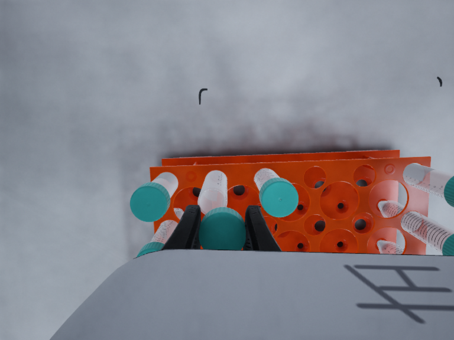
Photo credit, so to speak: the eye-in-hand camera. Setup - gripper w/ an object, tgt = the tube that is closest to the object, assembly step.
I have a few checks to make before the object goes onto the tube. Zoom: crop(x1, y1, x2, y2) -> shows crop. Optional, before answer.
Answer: crop(160, 180, 280, 300)
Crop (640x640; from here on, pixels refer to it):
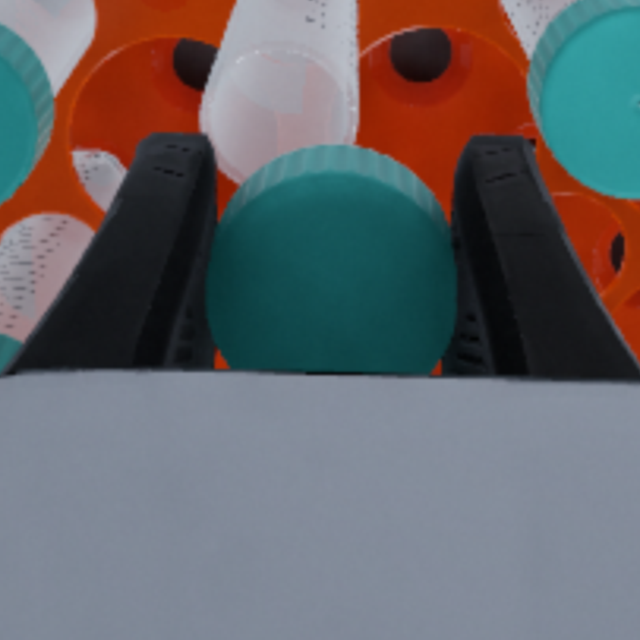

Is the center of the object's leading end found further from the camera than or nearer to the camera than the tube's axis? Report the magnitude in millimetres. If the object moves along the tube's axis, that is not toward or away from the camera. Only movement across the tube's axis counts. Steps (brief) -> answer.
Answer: Leading end at (333,263), tube at (278,118)
Gap along the axis ≈ 33.5 mm
Pushed straight on, it lands at (337,160)
Its miss has a component of 35.8 px further from the camera
Scale that way ≈ 9.21 px/mm
Offset = 35.8 / 9.21 = 3.9 mm
Answer: Further, 3.9 mm

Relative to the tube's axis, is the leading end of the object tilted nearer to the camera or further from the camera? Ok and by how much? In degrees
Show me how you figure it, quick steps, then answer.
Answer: If it were straight, the object would be seen about 19° from end-on
It's seen about 15° from end-on
Its rear end leans 19 - 15 = 4° nearer to the camera, so its leading end points further from the camera
Answer: Further, 4°
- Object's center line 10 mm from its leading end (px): (332,296)
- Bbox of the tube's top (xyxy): [199, 40, 358, 195]
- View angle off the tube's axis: 15°
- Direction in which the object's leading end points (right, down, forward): [0.00, -0.10, 1.00]
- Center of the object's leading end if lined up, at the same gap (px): (263,214)
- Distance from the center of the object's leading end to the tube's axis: 7.6 mm
